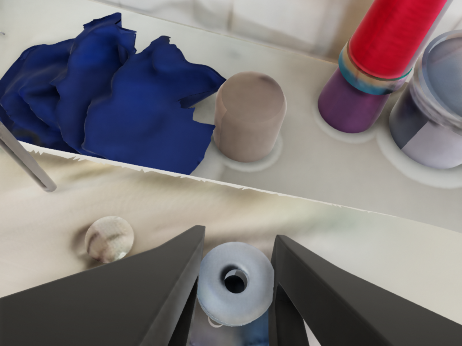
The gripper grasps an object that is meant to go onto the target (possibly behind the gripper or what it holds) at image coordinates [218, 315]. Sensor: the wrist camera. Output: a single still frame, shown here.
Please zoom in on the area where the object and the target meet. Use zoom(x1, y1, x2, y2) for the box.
zoom(160, 216, 290, 346)
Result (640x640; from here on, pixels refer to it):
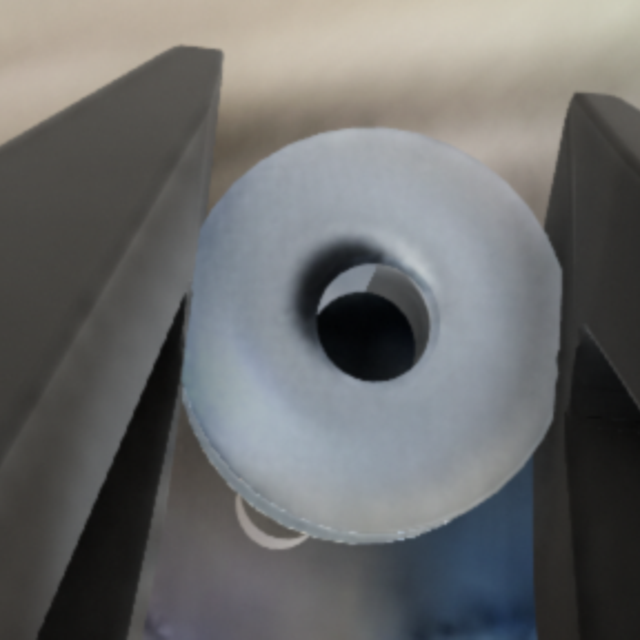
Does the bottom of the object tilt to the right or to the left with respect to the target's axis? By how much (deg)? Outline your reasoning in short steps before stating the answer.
Bottom at (361, 346)
10 mm back along its center line: (376, 316)
If it were straight, that would be at (377, 318)
The difference has a component of 0.1 px to the left
At about 19.22 px/mm, that's 0.1 / 19.22 = 0.0 mm
Its back end leans asin(0.0 / 10) = 0° that way
Answer: 0°
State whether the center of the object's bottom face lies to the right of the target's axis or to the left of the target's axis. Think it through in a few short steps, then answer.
Bottom at (361, 346), target at (287, 488)
Gap along the axis ≈ 8.9 mm
Pushed straight on, it lands at (350, 367)
Its miss has a component of 62.2 px to the right
Scale that way ≈ 16.62 px/mm
Offset = 62.2 / 16.62 = 3.7 mm
Answer: right
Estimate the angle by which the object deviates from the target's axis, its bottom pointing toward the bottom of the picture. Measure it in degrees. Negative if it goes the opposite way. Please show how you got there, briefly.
Bottom at (361, 346)
10 mm back along its center line: (376, 316)
If it were straight, that would be at (377, 318)
The difference has a component of 1.6 px toward the top of the picture
At about 19.72 px/mm, that's 1.6 / 19.72 = 0.1 mm
Its back end leans asin(0.1 / 10) = 1° that way, so its bottom points toward the bottom of the picture
Answer: 1
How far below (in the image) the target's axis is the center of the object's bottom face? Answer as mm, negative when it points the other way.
-7.0
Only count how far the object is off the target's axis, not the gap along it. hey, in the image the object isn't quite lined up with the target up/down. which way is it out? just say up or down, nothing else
up
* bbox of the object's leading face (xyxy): [176, 164, 542, 543]
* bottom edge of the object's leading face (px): (362, 544)
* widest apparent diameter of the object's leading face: 380 px
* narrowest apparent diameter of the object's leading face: 365 px
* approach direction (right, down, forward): [-0.07, 0.41, 0.91]
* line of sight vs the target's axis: 5°
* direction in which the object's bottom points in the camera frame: [-0.07, 0.42, 0.90]
